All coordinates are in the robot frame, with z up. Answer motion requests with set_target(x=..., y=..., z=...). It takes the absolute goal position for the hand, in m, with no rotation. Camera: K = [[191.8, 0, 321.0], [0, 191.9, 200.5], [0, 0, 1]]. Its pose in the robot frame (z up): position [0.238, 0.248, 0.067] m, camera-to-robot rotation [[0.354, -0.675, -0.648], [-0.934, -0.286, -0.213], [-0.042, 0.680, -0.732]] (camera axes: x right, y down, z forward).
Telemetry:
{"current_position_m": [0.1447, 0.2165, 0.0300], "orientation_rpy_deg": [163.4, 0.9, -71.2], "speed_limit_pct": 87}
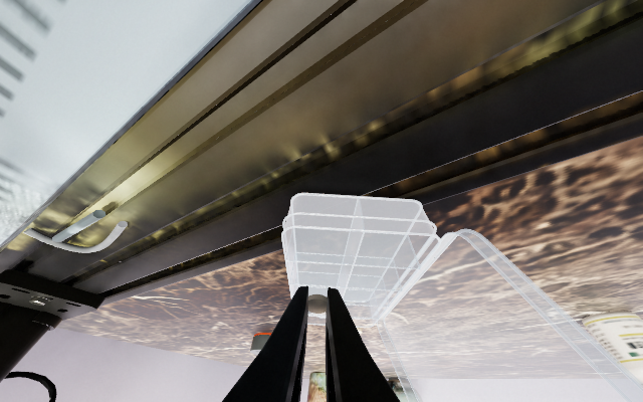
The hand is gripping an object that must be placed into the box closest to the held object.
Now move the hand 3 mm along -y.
set_target(x=0.1447, y=0.2135, z=0.0300)
